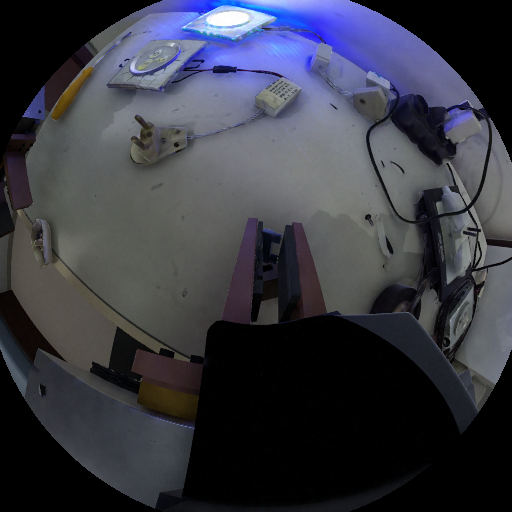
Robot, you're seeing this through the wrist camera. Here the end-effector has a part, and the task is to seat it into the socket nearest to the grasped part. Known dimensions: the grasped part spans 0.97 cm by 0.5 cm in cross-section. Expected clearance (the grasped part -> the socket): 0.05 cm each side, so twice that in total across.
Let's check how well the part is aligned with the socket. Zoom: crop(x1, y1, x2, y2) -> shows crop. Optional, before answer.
crop(220, 210, 320, 310)
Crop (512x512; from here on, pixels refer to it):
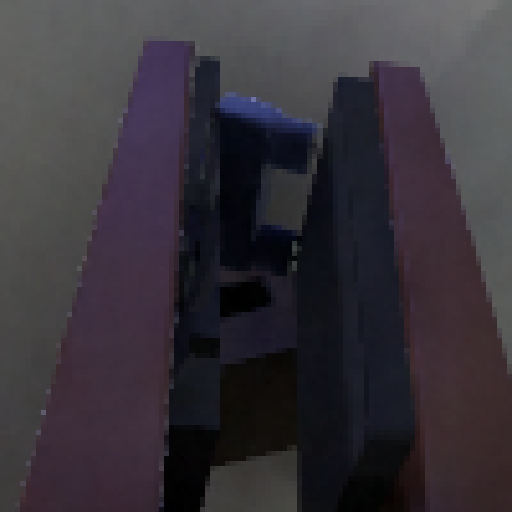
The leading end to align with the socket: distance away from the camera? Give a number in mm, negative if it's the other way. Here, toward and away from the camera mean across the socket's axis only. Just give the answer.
+6.4
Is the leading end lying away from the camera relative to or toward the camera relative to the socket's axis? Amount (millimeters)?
Toward, 6.4 mm
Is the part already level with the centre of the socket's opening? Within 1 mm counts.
No
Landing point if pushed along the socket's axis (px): (253, 333)
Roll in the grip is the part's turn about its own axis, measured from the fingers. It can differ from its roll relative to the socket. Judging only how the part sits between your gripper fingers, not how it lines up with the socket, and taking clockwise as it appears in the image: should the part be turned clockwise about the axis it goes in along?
No
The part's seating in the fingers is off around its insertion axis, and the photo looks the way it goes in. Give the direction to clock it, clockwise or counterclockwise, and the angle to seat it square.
counterclockwise, 19°
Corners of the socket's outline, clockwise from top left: (173, 296), (262, 275), (276, 305), (183, 327)
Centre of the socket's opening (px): (224, 301)
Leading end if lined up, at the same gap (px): (214, 233)
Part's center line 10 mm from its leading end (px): (256, 185)
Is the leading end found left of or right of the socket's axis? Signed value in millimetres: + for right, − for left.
+2.7
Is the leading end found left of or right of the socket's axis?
Right
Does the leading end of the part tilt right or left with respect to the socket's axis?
Left
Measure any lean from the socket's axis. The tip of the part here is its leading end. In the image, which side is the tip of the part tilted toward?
Left
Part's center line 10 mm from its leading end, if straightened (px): (235, 182)
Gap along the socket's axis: 9.3 mm
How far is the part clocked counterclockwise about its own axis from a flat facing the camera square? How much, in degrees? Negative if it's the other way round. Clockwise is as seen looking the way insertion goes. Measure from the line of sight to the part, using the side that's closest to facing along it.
-13
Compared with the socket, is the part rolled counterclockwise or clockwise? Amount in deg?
Clockwise, 33 deg
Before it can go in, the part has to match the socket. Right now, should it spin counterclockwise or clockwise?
counterclockwise
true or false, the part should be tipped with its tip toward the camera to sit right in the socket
true
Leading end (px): (244, 265)
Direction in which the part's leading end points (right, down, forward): [-0.07, 0.78, 0.62]
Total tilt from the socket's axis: 12 deg
